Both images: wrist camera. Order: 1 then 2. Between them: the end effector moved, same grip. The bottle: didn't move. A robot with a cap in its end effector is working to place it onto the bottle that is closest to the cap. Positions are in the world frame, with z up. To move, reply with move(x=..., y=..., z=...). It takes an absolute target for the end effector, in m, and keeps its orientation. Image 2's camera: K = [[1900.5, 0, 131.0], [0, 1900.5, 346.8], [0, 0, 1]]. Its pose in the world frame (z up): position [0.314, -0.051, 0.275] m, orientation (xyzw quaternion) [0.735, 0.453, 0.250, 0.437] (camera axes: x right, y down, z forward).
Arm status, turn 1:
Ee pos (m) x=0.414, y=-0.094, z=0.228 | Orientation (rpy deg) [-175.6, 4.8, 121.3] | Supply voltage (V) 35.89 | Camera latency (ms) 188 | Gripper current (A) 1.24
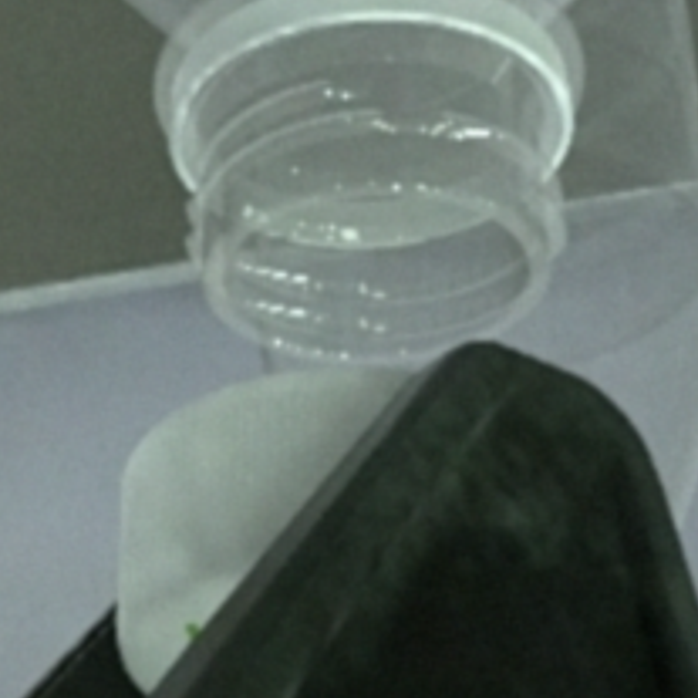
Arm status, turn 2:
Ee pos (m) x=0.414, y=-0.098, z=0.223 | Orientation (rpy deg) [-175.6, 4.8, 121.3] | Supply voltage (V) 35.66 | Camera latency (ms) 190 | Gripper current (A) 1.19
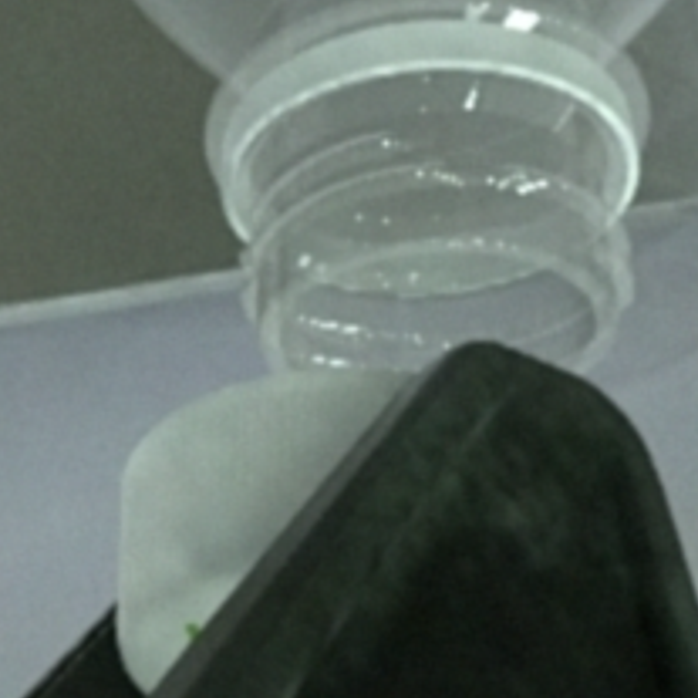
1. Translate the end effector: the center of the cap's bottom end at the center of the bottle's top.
move(x=0.417, y=-0.092, z=0.211)
